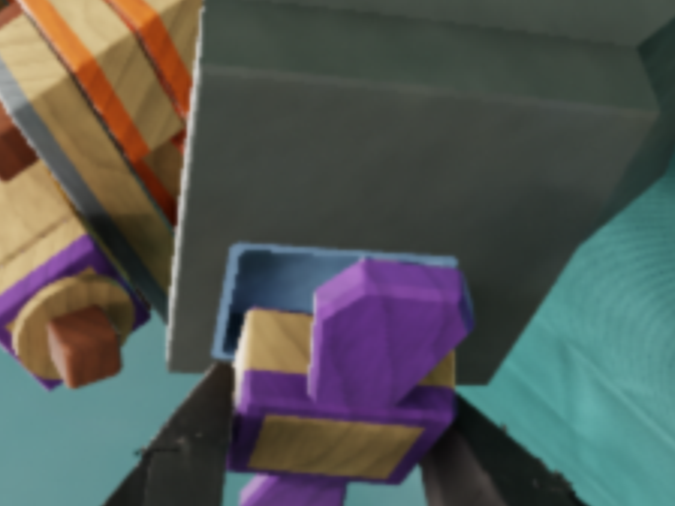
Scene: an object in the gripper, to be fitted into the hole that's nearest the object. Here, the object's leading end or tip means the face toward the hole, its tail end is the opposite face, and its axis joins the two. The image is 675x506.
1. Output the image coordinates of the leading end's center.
[332, 359]
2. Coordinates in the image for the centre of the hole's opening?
[327, 312]
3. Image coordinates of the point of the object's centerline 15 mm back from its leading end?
[331, 444]
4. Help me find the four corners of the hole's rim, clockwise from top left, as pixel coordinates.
[241, 249], [447, 262], [397, 363], [221, 354]
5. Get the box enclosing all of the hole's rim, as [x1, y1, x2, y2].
[221, 249, 447, 363]
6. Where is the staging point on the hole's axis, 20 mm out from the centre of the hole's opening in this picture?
[332, 414]
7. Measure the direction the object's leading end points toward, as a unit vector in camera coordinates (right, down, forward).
[0.02, -0.79, 0.61]
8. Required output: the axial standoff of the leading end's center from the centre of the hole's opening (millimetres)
13.1 mm
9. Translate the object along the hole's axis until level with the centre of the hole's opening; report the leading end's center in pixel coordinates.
[328, 292]
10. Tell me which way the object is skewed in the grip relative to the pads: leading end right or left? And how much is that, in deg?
left, 0.3 degrees
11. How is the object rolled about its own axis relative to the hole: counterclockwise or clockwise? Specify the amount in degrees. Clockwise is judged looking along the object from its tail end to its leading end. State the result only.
clockwise, 0.5 degrees
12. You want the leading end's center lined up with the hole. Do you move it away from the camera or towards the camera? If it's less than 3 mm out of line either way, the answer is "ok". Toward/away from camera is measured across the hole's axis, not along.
away
